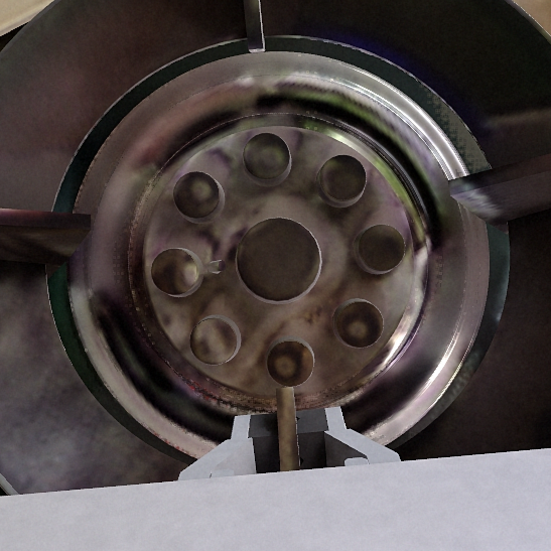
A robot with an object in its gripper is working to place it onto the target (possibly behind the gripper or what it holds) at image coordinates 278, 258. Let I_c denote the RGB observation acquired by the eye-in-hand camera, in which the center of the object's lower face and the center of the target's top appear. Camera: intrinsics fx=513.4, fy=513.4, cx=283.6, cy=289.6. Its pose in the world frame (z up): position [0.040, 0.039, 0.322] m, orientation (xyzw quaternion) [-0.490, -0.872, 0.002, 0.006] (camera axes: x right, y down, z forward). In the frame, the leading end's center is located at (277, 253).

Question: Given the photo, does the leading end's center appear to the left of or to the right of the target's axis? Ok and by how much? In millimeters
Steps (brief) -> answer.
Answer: Leading end at (277, 253), target at (278, 258)
Gap along the axis ≈ 36.2 mm
Pushed straight on, it lands at (277, 259)
Its miss has a component of 0.6 px to the left
Scale that way ≈ 2.02 px/mm
Offset = 0.6 / 2.02 = 0.3 mm
Answer: 0.3 mm left
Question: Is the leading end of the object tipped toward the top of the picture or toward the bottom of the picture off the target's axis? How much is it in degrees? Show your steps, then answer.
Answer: Leading end at (277, 253)
50 mm back along its center line: (269, 210)
If it were straight, that would be at (276, 241)
The difference has a component of 31.5 px toward the top of the picture
At about 3.03 px/mm, that's 31.5 / 3.03 = 10.4 mm
Its rear end leans asin(10.4 / 50) = 12° that way, so its leading end points toward the bottom of the picture
Answer: 12° down
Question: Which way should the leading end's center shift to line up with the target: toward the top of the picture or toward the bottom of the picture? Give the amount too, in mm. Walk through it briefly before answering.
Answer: Leading end at (277, 253), target at (278, 258)
Gap along the axis ≈ 36.2 mm
Pushed straight on, it lands at (277, 259)
Its miss has a component of 0.6 px toward the bottom of the picture
Scale that way ≈ 2.02 px/mm
Offset = 0.6 / 2.02 = 0.3 mm
Answer: 0.3 mm up
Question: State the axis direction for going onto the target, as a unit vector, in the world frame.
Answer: [0.00, 0.00, -1.00]
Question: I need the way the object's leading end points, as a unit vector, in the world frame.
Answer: [0.16, 0.14, -0.98]
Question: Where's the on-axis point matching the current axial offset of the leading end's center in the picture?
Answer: (277, 252)
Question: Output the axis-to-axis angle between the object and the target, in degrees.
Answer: 12
